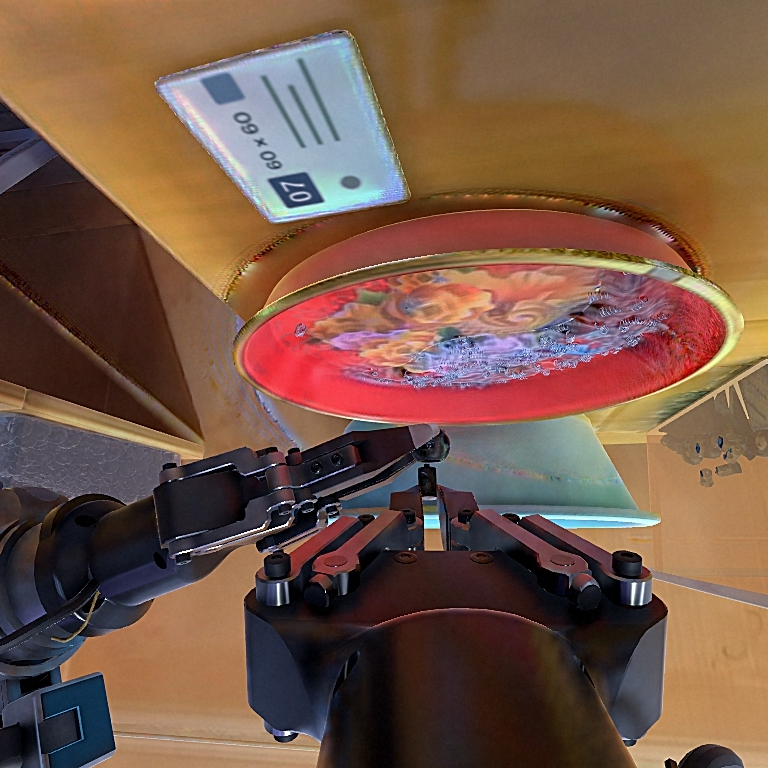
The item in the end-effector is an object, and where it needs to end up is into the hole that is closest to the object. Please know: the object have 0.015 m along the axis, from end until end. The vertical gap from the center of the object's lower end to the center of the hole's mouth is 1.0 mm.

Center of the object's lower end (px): (426, 464)
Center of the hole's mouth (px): (430, 461)
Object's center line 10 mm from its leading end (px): (427, 486)
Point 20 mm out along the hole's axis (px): (431, 507)
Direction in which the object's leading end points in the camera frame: [0.00, -0.92, 0.40]
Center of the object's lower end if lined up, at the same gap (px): (430, 463)
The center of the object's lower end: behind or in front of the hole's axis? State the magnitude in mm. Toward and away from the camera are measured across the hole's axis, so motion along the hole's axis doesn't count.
Hard to tell from this view: probably between 0.0 mm and 13.0 mm behind. A closer look or another angle would help.
